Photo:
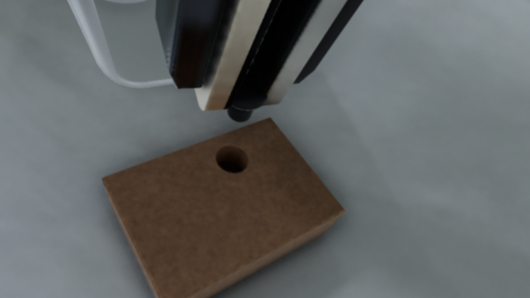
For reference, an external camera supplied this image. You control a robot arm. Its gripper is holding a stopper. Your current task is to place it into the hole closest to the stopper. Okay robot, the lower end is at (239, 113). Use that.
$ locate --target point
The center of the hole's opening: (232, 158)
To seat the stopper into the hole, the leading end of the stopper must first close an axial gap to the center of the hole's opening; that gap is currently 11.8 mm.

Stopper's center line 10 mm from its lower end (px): (246, 84)
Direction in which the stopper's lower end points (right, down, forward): [-0.13, 0.38, 0.92]
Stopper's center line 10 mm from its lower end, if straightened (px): (247, 80)
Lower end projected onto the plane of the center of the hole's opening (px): (231, 144)
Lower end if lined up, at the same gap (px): (240, 128)
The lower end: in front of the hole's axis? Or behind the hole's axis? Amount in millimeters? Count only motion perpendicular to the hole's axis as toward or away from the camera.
Behind, 5 mm
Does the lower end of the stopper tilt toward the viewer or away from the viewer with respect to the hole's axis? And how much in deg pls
Away, 7°
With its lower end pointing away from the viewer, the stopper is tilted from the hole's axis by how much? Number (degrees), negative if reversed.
7
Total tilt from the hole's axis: 7°
